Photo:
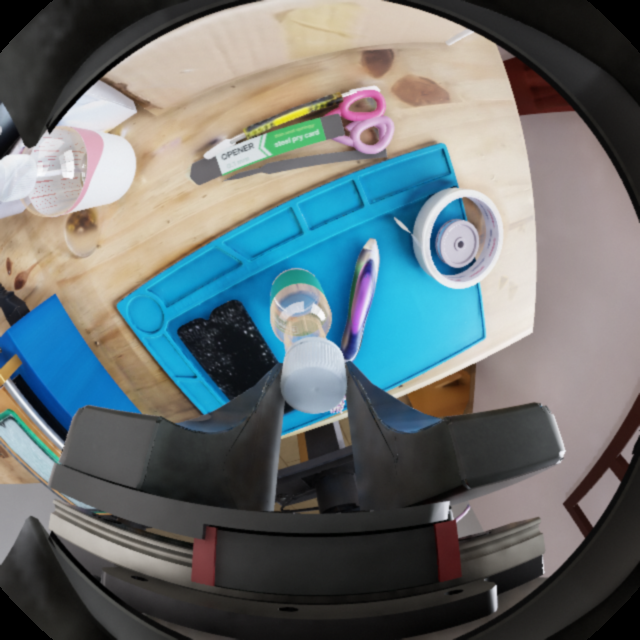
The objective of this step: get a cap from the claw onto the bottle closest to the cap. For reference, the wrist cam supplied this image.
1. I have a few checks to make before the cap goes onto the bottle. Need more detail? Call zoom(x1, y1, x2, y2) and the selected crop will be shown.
zoom(260, 300, 380, 420)
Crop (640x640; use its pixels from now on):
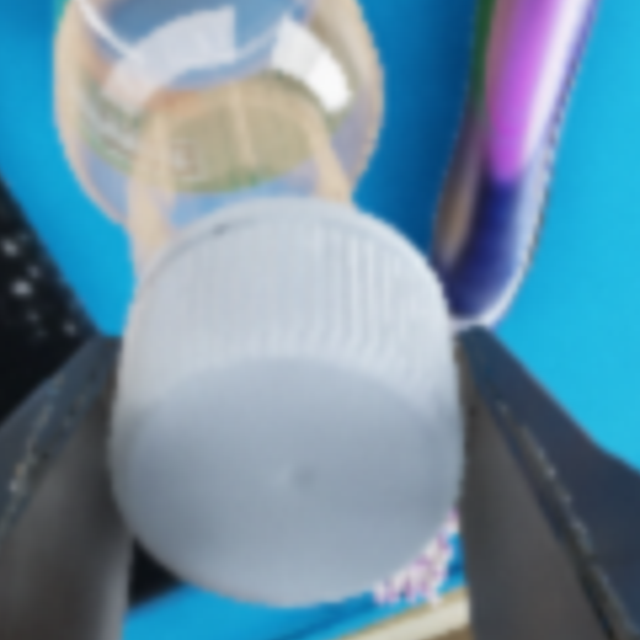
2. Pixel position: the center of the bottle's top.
[252, 265]
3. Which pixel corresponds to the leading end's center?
[288, 335]
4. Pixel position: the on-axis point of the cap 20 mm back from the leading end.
[285, 462]
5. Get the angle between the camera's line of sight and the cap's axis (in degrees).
34°
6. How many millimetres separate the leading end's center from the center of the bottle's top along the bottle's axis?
20.8 mm
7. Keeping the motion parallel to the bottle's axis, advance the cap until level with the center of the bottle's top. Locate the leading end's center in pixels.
[263, 226]
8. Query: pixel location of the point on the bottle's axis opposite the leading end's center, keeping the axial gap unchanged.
[275, 376]
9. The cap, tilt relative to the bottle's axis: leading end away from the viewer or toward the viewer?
Away
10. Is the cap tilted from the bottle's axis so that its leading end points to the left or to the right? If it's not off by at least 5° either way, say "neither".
Right
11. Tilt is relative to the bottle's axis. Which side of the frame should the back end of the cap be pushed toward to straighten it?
Right
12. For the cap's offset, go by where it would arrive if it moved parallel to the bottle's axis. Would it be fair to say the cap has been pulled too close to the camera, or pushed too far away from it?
pulled
